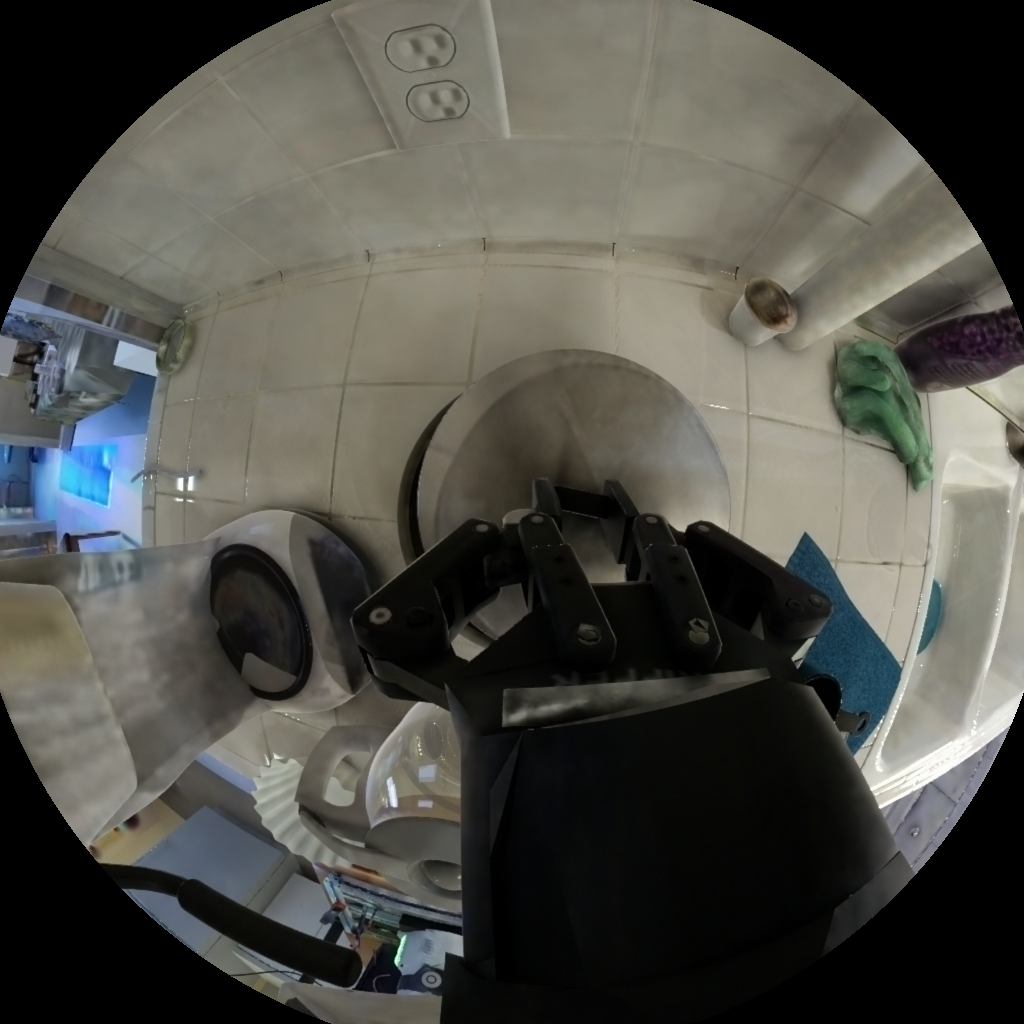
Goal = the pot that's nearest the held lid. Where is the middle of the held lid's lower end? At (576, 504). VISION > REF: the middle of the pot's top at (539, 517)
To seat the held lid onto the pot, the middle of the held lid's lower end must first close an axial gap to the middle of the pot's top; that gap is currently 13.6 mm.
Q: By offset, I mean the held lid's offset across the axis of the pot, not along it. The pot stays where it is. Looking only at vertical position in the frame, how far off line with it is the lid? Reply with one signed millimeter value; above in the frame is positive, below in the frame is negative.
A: +7 mm

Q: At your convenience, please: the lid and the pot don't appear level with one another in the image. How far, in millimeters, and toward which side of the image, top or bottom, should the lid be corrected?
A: Toward the bottom, 7 mm

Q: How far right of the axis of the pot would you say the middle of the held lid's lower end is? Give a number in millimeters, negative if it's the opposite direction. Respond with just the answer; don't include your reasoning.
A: 20

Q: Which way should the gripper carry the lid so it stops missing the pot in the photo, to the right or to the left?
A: It should carry it to the left.

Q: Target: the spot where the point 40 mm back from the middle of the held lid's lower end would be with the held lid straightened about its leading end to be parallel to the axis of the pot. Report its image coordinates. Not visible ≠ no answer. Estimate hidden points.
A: (582, 505)

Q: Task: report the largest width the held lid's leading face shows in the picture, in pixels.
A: 314 px

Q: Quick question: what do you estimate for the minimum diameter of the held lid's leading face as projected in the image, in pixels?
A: 307 px

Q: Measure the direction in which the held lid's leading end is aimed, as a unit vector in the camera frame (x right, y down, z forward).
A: [0.12, 0.00, 0.99]

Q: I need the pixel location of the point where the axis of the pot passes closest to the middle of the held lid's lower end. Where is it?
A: (538, 518)

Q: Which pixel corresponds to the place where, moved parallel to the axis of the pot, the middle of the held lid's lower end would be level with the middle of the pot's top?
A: (575, 504)

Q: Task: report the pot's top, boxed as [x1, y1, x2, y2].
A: [396, 369, 684, 660]

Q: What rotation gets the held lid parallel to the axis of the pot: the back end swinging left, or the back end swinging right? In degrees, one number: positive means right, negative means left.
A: 1

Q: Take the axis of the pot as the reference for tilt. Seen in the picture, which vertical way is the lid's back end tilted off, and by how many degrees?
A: Up, 2°

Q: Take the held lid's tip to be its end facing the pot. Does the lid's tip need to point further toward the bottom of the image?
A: No

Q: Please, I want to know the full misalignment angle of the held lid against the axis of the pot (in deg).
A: 2 degrees
